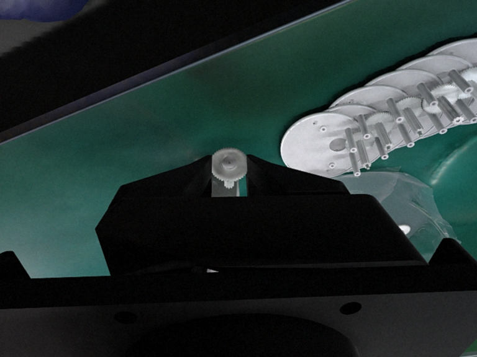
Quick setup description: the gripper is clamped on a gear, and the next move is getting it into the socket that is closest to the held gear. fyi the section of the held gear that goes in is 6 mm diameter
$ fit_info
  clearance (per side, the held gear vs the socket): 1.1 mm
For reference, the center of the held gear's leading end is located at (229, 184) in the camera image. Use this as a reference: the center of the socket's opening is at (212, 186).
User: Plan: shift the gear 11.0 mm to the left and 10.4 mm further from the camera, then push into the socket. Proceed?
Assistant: No. Swing the gear's rear end 5° to the left, pivoting on its leading end. Then make that move, and guide it straight in.
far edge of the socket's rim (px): (210, 181)
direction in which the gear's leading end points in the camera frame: [-0.04, 0.46, 0.89]
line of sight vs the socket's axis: 27°
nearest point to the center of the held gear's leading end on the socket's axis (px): (208, 174)
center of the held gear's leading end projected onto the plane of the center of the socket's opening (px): (231, 195)
